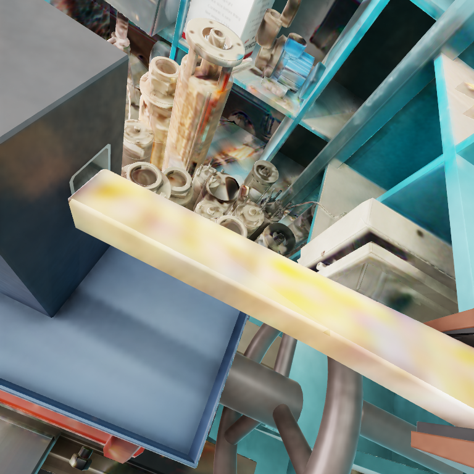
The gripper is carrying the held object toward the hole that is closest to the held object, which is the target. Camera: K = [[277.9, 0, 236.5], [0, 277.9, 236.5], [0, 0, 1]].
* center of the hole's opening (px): [92, 175]
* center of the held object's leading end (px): [87, 196]
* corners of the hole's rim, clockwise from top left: [72, 178], [108, 146], [108, 173], [76, 204]
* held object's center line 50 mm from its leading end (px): [242, 274]
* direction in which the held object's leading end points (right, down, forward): [-0.89, -0.45, -0.03]
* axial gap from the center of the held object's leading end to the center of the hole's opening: 7 mm
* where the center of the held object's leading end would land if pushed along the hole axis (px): [65, 183]
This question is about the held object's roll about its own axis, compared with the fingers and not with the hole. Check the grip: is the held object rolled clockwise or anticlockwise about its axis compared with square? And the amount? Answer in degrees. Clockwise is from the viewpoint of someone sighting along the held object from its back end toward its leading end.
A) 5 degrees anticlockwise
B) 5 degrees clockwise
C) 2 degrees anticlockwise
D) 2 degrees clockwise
B
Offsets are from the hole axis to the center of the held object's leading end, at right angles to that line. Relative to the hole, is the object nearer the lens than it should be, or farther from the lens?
Nearer
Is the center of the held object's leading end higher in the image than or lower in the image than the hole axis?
lower
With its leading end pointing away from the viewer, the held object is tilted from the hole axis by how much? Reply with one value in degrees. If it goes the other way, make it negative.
+6
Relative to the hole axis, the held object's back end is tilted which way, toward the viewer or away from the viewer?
toward
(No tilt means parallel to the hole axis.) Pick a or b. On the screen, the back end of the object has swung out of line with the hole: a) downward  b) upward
b
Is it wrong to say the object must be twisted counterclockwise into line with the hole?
No
